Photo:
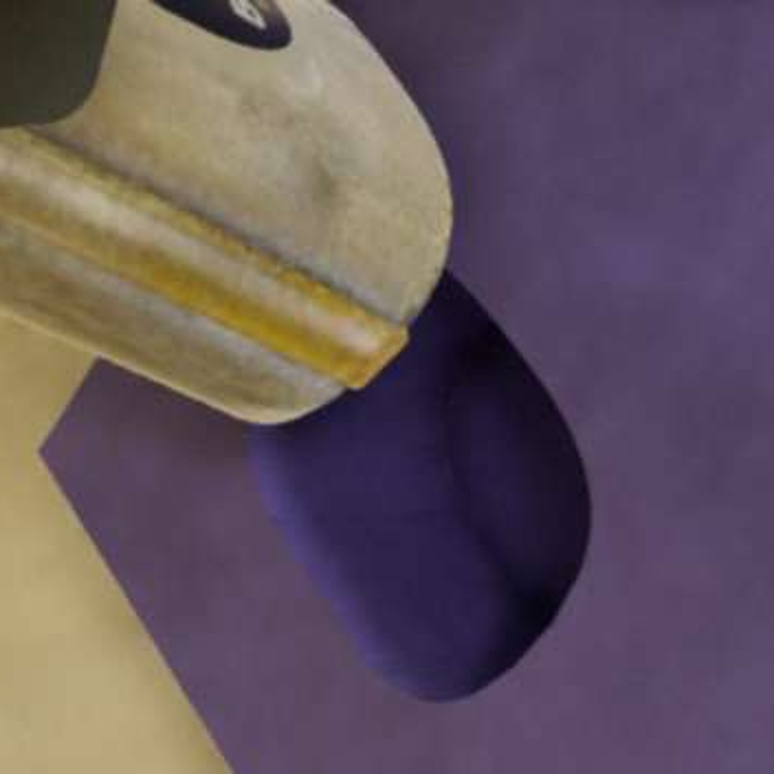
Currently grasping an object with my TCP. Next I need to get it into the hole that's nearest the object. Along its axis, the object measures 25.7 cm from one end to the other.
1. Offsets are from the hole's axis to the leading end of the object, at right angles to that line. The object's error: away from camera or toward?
Toward the camera.
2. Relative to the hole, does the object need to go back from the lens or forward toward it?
Back from the lens, 3 mm.
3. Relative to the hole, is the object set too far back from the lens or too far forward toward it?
Too far forward toward the lens, 3 mm.
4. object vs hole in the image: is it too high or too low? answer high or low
high
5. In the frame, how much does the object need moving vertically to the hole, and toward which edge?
20 mm, toward the bottom edge
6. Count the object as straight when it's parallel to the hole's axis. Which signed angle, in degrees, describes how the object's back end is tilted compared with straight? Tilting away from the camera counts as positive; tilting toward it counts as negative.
-6°
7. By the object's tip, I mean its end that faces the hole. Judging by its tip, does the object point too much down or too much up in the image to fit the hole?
down
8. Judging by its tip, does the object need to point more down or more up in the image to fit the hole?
up
